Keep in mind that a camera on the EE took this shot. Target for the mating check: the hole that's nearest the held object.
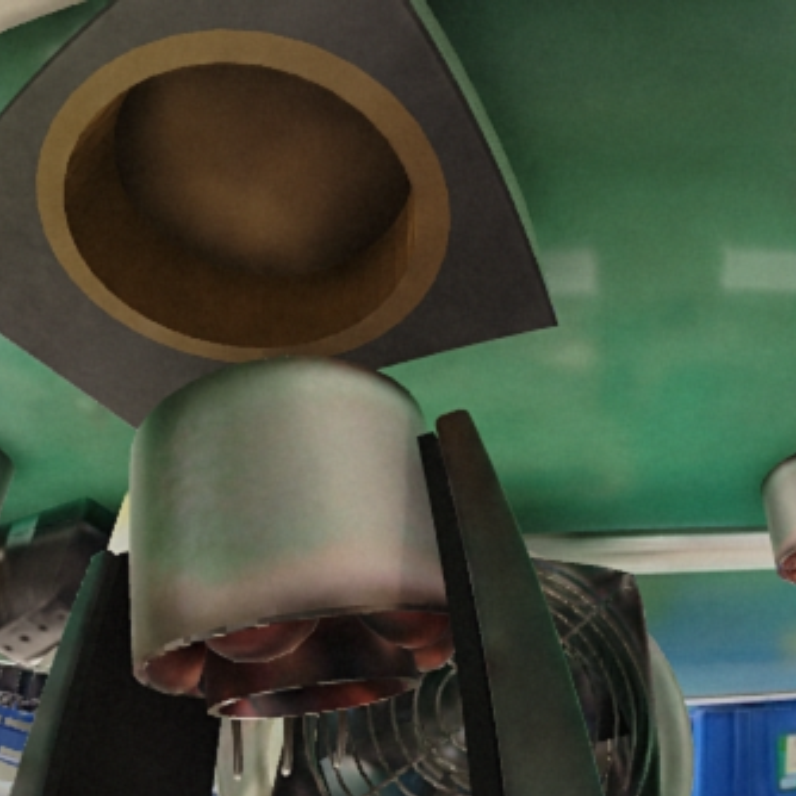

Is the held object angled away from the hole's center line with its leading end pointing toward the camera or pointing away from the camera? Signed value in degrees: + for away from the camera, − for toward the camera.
5
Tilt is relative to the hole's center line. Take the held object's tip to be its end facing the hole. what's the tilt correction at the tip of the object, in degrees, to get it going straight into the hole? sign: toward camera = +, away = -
+5°
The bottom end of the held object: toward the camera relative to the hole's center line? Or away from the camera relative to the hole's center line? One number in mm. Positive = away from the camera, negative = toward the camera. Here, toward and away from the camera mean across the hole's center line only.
24.7
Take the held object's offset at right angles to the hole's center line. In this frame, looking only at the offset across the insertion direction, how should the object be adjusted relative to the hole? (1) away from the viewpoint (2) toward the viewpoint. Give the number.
2
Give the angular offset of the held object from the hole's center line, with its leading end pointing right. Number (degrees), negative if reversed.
-15
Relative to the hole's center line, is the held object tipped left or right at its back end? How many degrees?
right, 15 degrees
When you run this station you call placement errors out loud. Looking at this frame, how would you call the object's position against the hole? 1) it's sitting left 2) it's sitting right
2
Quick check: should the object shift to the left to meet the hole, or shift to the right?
It should shift to the left.
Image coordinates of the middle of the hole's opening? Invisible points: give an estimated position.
[232, 228]
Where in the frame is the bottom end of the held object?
[280, 457]
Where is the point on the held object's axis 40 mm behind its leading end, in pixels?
[317, 724]
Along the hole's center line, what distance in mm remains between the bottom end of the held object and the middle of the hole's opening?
19.9 mm
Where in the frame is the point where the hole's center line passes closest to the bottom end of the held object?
[196, 323]
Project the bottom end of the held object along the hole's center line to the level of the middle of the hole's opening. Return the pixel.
[297, 361]
